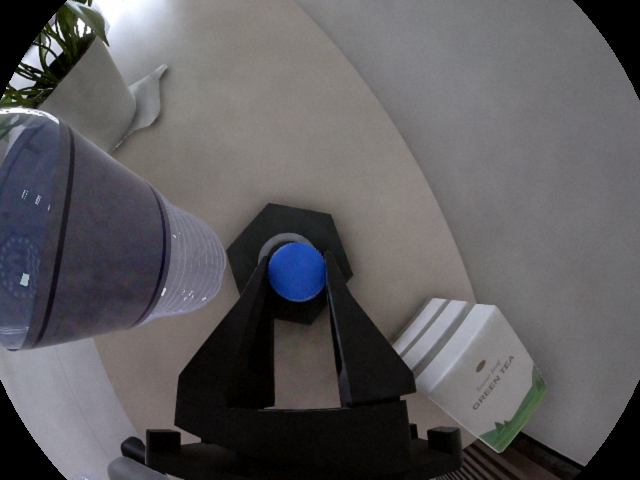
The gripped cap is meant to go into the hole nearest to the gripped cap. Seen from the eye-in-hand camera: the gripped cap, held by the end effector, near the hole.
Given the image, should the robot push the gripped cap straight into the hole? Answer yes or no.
No. Swing the gripped cap's tail end 3.9° right and 7.3° toward the bottom of the picture, pivoting on its leading end. Shift the gripped cap 7.2 mm left and 7.1 mm toward the top of the picture. Then guide it straight in.
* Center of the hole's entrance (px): (288, 262)
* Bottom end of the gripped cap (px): (298, 274)
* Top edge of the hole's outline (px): (288, 238)
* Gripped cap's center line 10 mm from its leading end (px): (296, 270)
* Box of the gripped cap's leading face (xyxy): [271, 247, 326, 301]
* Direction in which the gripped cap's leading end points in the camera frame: [0.01, 0.29, 0.96]
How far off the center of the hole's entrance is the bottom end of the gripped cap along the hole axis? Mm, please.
Hard to tell when looking along the axis: roughly 16 to 32 mm. A side view would help.
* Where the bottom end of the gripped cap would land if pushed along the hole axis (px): (299, 274)
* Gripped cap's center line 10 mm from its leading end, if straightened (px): (298, 273)
